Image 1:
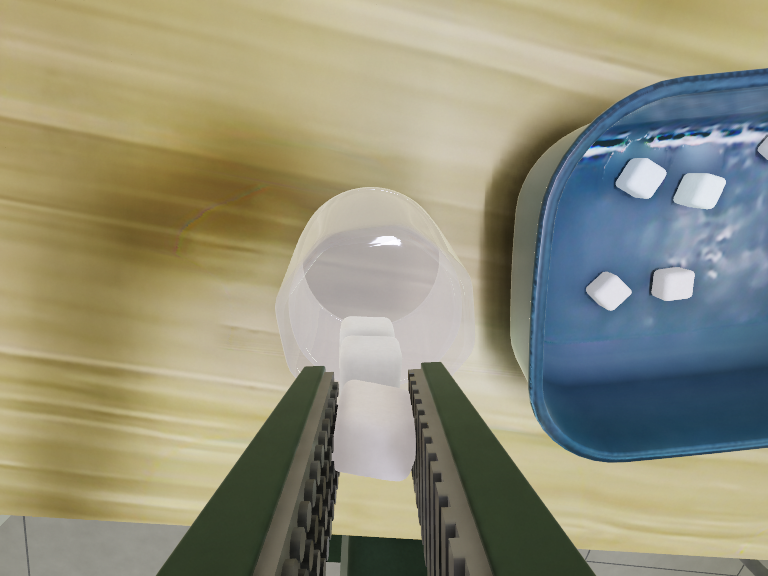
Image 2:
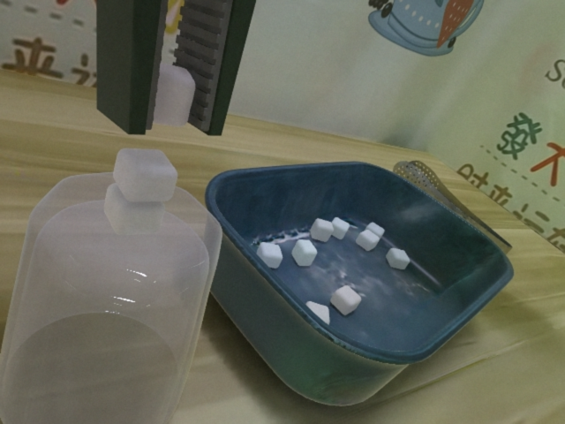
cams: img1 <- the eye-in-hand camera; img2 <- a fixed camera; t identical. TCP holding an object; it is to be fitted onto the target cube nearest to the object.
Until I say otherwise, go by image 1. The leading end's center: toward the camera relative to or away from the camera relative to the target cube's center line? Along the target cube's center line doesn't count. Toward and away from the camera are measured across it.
Toward
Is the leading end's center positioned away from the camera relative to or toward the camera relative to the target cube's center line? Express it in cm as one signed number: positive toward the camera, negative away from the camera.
0.2
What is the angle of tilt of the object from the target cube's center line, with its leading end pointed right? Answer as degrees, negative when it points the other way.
1
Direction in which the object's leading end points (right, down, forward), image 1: [-0.03, -0.27, 0.96]
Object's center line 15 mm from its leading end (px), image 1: [375, 450]
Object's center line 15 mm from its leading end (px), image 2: [167, 72]
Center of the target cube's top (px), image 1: [370, 381]
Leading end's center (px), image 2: [157, 118]
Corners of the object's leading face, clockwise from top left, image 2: [129, 106], [177, 114], [186, 130], [135, 123]
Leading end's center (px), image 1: [374, 404]
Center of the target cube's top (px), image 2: [149, 158]
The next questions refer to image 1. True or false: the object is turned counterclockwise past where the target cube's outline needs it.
False
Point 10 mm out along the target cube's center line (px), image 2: [156, 130]
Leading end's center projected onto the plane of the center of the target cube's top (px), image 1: [373, 374]
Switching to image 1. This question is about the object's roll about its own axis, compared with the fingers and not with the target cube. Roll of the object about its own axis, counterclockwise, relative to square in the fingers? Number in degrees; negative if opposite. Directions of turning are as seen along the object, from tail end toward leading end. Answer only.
-15
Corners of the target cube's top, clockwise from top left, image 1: [342, 354], [401, 356], [397, 407], [340, 406]
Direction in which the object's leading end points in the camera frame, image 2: [-0.33, 0.81, 0.48]
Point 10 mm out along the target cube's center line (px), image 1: [371, 404]
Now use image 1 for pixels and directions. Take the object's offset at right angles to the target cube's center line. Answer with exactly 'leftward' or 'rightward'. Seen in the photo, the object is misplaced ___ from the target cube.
rightward
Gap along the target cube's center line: 1.3 cm
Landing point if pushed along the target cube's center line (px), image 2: [148, 154]
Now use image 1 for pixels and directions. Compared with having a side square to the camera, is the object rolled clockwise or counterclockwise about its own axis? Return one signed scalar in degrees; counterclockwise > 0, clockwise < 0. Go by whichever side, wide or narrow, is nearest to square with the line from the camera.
-14
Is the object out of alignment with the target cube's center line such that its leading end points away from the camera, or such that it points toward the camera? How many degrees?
Away, 1°
